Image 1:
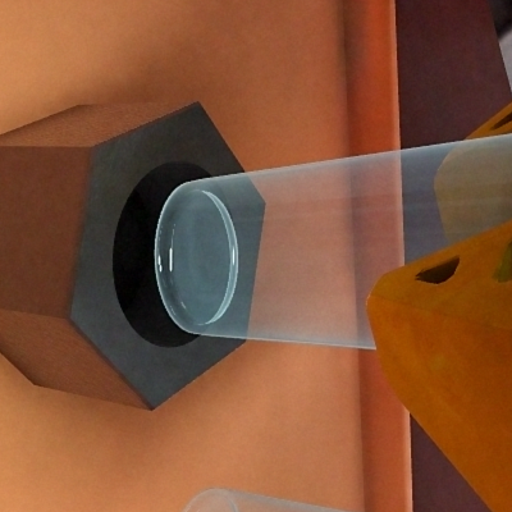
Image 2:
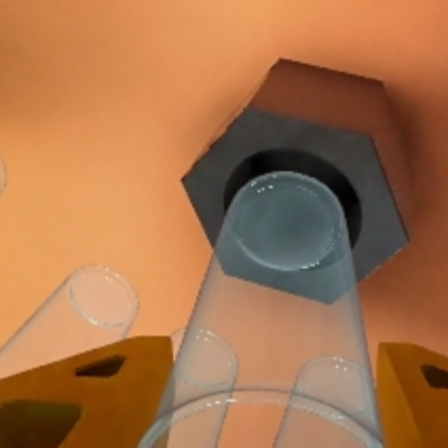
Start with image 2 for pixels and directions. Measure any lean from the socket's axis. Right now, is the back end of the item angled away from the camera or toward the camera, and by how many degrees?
Toward the camera, 4 degrees
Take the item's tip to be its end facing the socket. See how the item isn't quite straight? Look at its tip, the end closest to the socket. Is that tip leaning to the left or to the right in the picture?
Left
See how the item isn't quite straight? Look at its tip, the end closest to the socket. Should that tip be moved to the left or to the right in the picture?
Right
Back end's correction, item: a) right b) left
b
